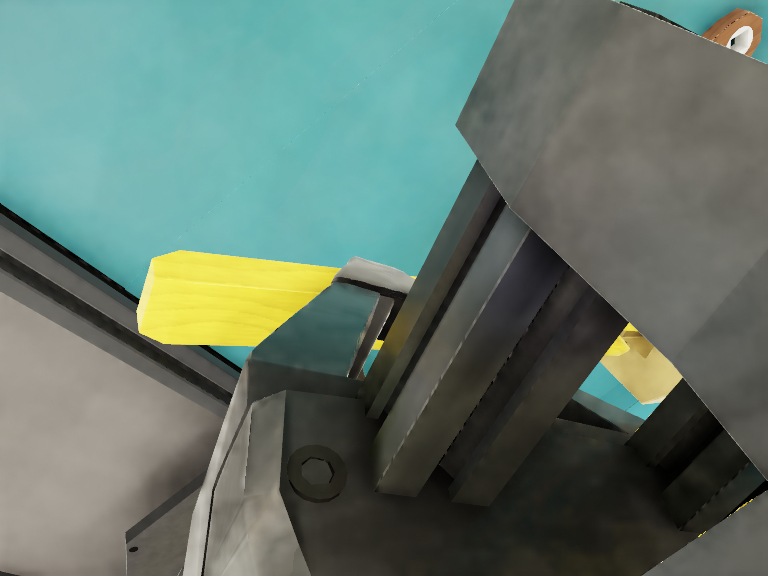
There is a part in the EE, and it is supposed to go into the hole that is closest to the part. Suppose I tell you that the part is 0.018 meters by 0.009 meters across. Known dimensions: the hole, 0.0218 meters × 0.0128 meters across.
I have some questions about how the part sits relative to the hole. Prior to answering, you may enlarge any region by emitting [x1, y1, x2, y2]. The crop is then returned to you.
[580, 230, 750, 400]
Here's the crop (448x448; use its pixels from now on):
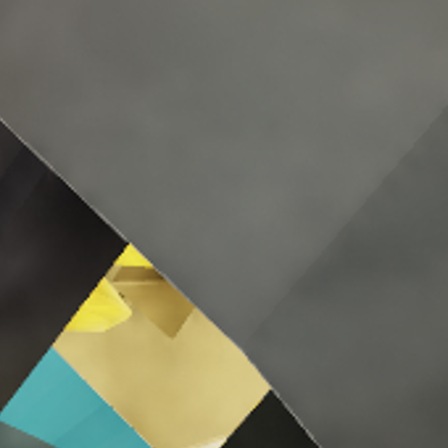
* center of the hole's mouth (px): (179, 251)
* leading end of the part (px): (150, 262)
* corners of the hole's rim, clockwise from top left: (186, 162), (255, 216), (172, 340), (110, 283)
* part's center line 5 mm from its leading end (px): (127, 261)
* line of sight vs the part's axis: 33°
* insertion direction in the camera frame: [0.87, 0.02, 0.48]
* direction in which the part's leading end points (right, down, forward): [0.83, 0.08, 0.55]
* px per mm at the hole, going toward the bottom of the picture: 7.1
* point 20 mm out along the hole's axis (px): (82, 252)
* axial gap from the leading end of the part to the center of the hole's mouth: 17 mm
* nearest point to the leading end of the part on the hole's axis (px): (95, 252)
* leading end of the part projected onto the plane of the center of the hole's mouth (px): (234, 261)
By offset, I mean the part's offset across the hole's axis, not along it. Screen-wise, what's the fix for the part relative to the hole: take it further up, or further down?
Take it further up on the screen.
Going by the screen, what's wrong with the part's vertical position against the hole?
It's low
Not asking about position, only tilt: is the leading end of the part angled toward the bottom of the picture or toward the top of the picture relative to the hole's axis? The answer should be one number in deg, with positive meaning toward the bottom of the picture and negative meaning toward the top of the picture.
3
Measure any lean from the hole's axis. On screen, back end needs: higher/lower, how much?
Lower, 3°
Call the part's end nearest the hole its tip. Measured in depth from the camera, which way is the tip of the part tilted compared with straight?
Away from the camera
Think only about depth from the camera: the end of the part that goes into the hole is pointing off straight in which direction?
Away from the camera
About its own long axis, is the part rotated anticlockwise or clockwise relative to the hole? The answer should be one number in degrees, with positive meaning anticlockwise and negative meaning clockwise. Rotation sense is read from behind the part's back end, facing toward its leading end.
-10
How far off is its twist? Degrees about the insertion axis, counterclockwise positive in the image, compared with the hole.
-10
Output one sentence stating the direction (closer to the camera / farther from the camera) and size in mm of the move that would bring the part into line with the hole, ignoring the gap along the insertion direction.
Move it 8 mm farther from the camera.
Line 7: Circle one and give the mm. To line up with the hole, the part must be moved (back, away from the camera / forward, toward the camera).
Back, away from the camera, 8 mm
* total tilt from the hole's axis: 5°
